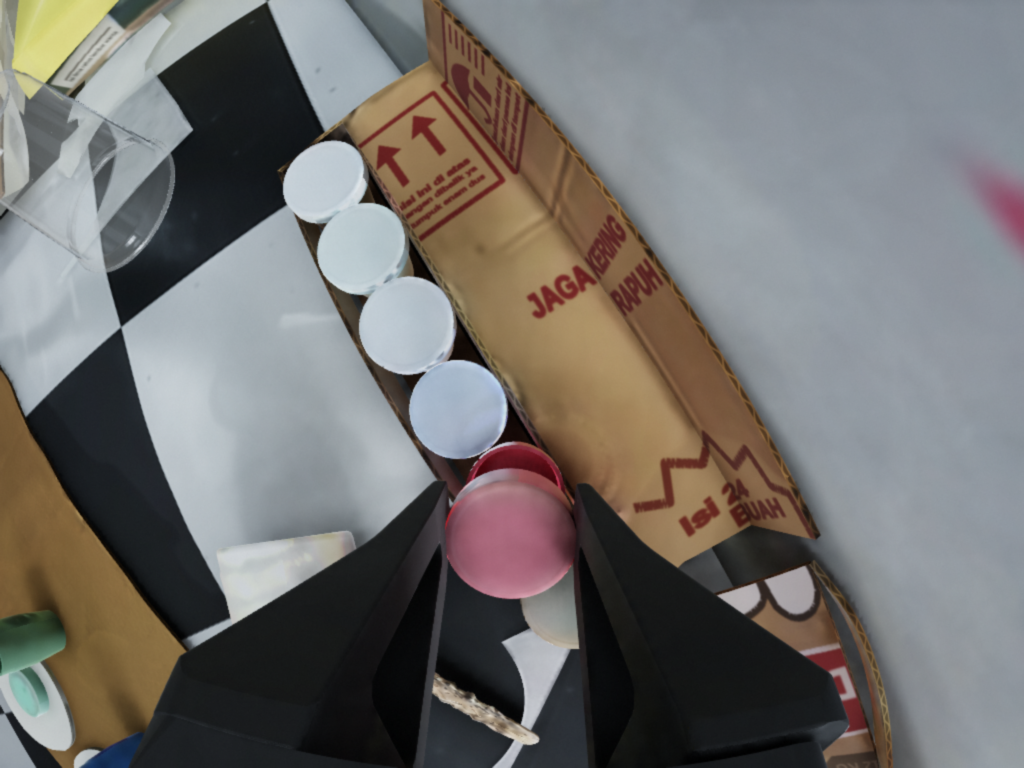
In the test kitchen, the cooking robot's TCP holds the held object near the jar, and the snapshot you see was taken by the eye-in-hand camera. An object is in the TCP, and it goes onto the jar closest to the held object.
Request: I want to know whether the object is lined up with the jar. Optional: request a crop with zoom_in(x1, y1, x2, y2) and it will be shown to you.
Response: zoom_in(420, 400, 670, 650)
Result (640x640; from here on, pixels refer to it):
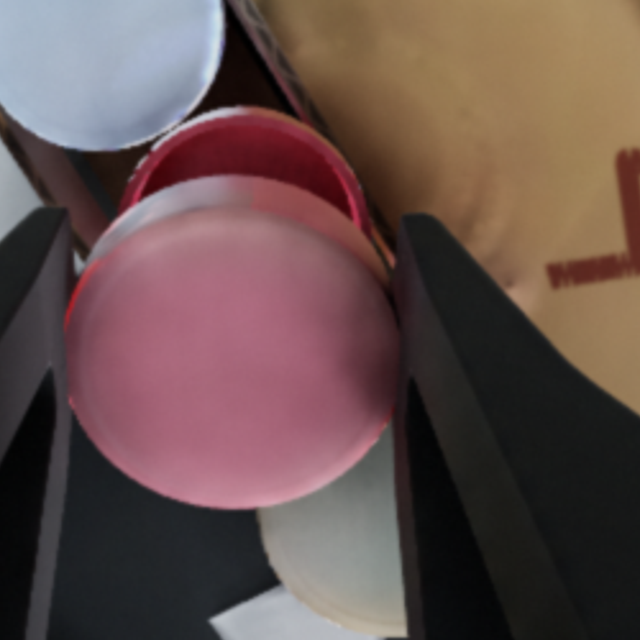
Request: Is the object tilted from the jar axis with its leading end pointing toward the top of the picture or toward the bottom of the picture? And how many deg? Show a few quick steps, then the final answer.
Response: Leading end at (234, 326)
10 mm back along its center line: (231, 373)
If it were straight, that would be at (233, 346)
The difference has a component of 27.6 px toward the bottom of the picture
At about 11.17 px/mm, that's 27.6 / 11.17 = 2.5 mm
Its tail end leans asin(2.5 / 10) = 14° that way, so its leading end points toward the top of the picture
Final answer: up, 14°
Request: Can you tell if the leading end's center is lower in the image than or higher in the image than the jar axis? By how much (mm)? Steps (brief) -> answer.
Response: Leading end at (234, 326), jar at (243, 243)
Gap along the axis ≈ 4.4 mm
Pushed straight on, it lands at (234, 318)
Its miss has a component of 75.3 px toward the bottom of the picture
Scale that way ≈ 10.12 px/mm
Offset = 75.3 / 10.12 = 7.4 mm
Final answer: lower, 7.4 mm
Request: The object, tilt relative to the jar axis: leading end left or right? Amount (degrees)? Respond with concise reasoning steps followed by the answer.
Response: Leading end at (234, 326)
10 mm back along its center line: (231, 373)
If it were straight, that would be at (233, 346)
The difference has a component of 1.7 px left
At about 11.59 px/mm, that's 1.7 / 11.59 = 0.1 mm
Its tail end leans asin(0.1 / 10) = 1° that way, so its leading end points right
Final answer: right, 1°
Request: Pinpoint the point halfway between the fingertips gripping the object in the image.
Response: (234, 262)
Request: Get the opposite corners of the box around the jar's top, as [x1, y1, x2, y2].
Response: [114, 116, 370, 368]
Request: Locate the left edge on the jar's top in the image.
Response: (113, 242)
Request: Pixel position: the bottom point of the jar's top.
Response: (243, 369)
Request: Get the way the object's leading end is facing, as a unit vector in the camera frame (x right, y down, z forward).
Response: [0.02, -0.15, 0.99]
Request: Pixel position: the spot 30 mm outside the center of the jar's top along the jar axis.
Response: (241, 289)
